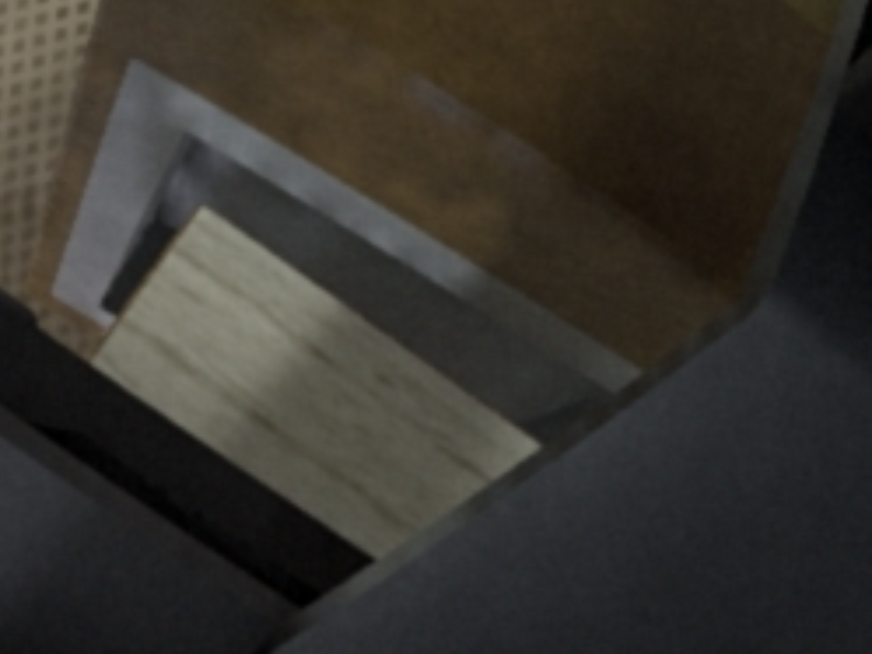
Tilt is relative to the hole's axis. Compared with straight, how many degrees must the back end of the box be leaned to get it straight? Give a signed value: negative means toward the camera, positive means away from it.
+4.9°
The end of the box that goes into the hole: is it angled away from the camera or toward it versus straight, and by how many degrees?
Away from the camera, 4.9°
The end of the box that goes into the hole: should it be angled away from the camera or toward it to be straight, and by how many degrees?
Toward the camera, 4.9°
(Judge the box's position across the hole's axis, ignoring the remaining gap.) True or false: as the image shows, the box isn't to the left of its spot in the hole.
True
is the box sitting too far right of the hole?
yes
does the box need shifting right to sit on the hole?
no
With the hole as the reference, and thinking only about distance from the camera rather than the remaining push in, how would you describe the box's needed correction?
Closer to the camera
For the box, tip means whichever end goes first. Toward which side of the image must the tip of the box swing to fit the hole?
Left
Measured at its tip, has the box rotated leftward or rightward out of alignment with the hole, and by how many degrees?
Rightward, 3.5°
